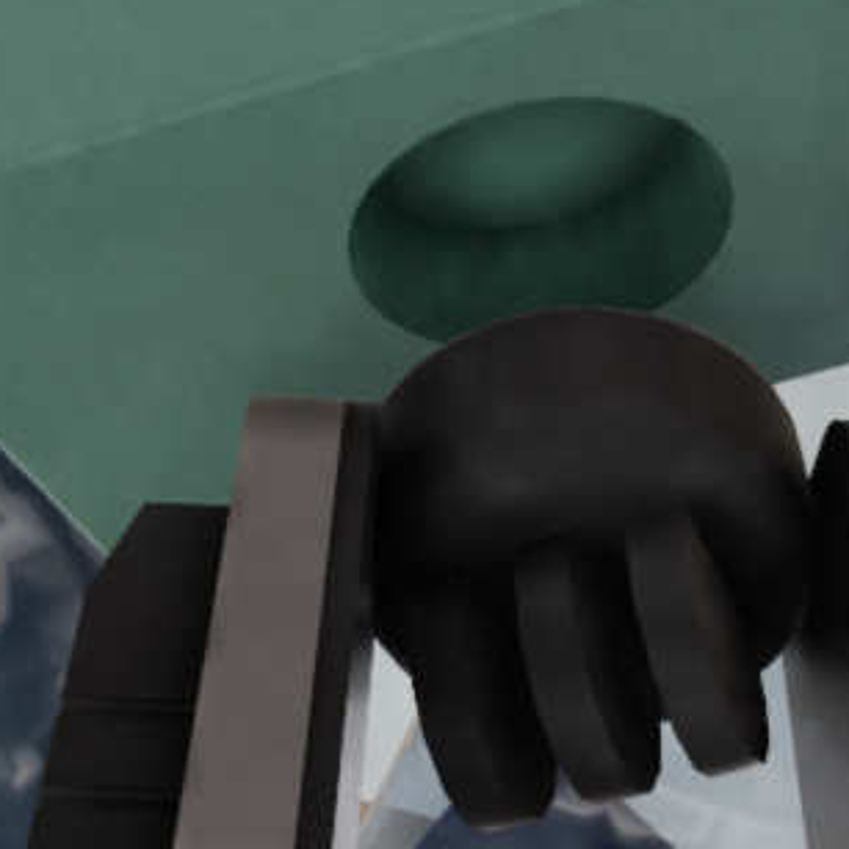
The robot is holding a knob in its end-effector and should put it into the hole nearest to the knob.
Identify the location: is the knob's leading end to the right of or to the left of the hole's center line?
left
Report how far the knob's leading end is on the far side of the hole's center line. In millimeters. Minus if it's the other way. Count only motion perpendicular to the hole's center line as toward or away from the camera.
-2
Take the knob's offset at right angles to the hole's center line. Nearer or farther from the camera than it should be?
nearer
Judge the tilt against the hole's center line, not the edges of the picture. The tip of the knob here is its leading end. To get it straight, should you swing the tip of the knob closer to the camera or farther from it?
closer
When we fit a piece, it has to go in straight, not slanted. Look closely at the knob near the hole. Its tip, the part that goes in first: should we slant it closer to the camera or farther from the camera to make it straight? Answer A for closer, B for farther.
A
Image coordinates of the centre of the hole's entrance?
(542,234)
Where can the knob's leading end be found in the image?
(580,469)
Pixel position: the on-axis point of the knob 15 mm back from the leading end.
(591,677)
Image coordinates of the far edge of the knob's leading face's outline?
(605,616)
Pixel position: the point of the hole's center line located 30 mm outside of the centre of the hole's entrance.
(624,634)
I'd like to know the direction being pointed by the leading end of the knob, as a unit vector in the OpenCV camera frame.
[0.00, -0.52, 0.86]
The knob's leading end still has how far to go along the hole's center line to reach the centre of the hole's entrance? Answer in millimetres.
20 mm
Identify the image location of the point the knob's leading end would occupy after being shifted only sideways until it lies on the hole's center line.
(593,481)
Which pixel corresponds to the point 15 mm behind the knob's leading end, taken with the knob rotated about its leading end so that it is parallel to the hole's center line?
(628,708)
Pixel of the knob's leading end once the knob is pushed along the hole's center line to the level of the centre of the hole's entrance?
(531,222)
